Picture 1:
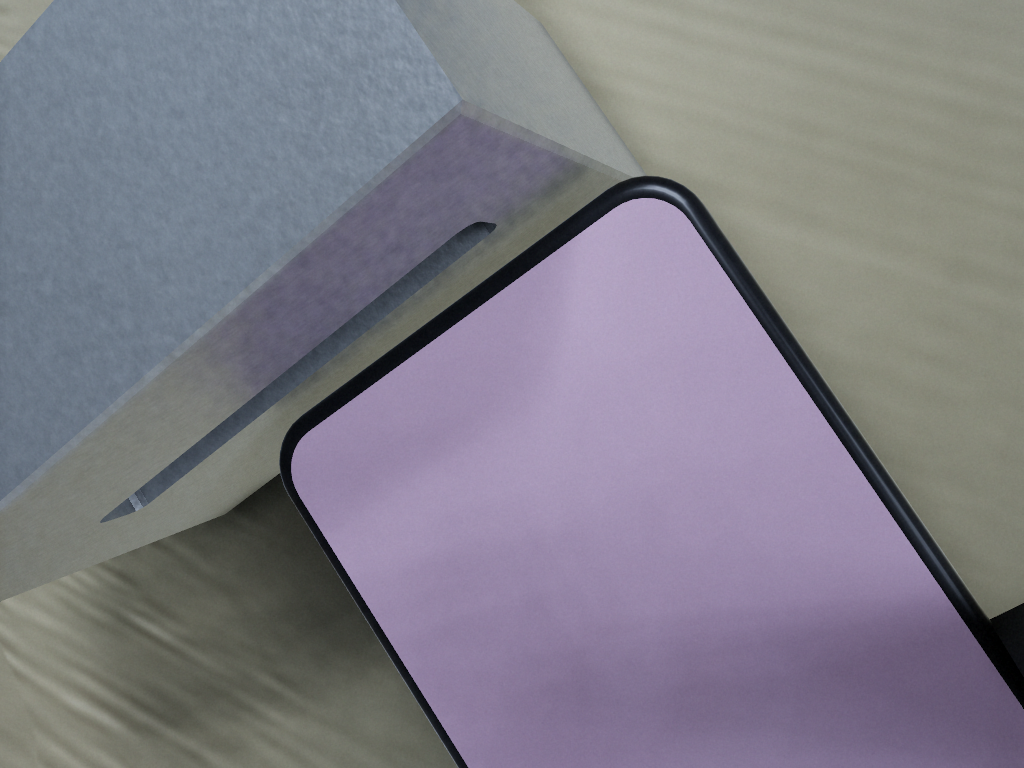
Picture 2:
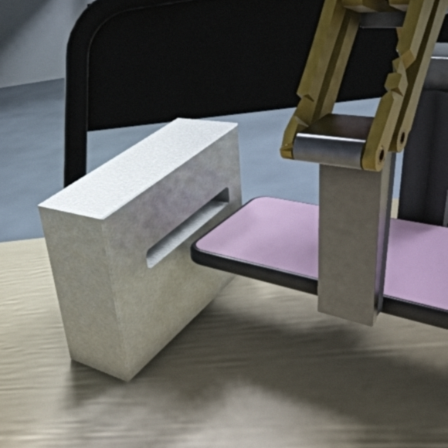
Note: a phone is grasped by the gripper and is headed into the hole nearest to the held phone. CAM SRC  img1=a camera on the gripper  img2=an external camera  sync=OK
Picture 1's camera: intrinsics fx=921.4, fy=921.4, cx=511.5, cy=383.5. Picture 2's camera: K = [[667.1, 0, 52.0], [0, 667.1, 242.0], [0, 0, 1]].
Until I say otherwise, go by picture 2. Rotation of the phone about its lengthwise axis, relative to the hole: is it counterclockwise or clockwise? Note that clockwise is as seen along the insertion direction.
clockwise
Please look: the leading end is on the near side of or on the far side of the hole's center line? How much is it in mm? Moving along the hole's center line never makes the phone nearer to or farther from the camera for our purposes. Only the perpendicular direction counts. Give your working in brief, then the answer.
Picture 2: leading end at [222, 225], hole at [190, 225]
Picture 1: leading end at [450, 308], hole at [284, 385]
Let g be the gap along the axis, d the offset away from picture 2's camera, and s the offset downward in picture 2
s ≈ -2.8 mm
In picture 2 it looks 15.7 mm out along the axis: 0.87 g + 0.5 d = 15.7
In picture 1 it looks 25.4 mm across the axis (right is positive): 1.0 d = 25.4
Solving: g = 3.4 mm, d = 25.4 mm
Answer: 25.4 mm to the far side
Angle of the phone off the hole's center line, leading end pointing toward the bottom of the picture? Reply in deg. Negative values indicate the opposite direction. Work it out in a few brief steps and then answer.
Leading end at [222, 225]
50 mm back along its center line: [316, 245]
If it were straight, that would be at [317, 244]
The difference has a component of 1.7 px toward the bottom of the picture
At about 2.12 px/mm, that's 1.7 / 2.12 = 0.8 mm
Its tail end leans asin(0.8 / 50) = 1° that way, so its leading end points toward the top of the picture
Answer: -1
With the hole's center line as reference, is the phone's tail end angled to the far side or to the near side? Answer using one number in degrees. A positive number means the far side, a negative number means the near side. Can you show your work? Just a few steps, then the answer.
If it were straight, the phone would be seen about 63° from end-on
It's seen about 63° from end-on
Its tail end leans 63 - 63 = 0°
Answer: 0
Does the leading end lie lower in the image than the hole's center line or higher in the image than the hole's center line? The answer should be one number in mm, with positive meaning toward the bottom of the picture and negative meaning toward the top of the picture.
-2.8
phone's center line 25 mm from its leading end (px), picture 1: [546, 455]
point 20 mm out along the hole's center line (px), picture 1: [359, 504]
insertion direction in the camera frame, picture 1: [-0.55, -0.83, 0.10]
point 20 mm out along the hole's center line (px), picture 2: [227, 232]
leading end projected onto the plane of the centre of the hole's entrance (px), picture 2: [216, 224]
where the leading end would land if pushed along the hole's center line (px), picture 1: [437, 288]
